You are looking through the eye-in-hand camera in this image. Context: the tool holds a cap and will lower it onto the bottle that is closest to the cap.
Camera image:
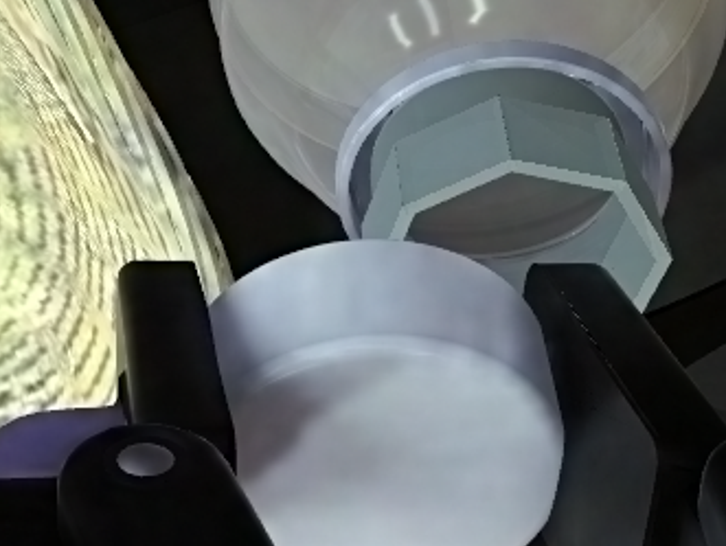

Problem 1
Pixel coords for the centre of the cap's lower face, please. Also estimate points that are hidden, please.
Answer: (360, 376)

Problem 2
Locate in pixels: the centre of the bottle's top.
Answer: (518, 276)

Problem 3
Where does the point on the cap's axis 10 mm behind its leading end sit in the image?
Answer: (369, 454)

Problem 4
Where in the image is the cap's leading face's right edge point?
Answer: (547, 349)

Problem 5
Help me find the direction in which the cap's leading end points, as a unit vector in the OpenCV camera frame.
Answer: [0.07, -0.65, 0.76]

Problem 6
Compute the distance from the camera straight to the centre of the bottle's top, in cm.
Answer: 18.1 cm

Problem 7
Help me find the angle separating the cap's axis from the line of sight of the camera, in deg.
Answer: 44 degrees

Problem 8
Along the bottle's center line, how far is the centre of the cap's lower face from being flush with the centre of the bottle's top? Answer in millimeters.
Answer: 12.4 mm

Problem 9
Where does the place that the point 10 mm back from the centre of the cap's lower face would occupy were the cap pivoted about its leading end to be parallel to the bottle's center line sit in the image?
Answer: (368, 454)

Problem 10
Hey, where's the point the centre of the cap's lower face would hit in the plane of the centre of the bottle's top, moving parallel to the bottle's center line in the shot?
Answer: (351, 289)

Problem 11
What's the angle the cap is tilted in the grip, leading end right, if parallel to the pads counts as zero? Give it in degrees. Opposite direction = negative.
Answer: 3
